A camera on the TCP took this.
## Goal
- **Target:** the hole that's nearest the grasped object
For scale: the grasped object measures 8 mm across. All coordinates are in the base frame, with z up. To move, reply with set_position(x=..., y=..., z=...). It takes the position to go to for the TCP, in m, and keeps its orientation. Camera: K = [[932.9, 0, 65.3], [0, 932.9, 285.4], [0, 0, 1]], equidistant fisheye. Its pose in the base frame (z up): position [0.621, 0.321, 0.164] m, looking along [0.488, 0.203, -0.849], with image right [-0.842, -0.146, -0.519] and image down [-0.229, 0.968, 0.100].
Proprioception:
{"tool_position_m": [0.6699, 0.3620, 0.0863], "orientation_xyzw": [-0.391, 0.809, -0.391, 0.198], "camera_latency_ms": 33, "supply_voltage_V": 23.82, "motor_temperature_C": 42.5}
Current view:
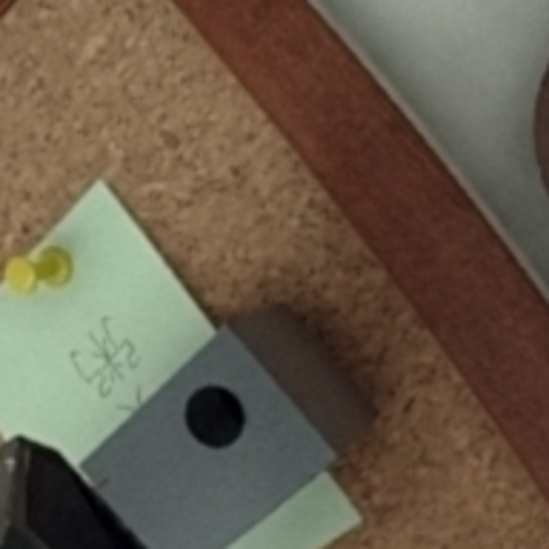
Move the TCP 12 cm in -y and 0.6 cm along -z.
set_position(x=0.6699, y=0.2420, z=0.0803)

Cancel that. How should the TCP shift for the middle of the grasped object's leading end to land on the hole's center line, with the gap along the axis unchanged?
set_position(x=0.6684, y=0.3603, z=0.0863)
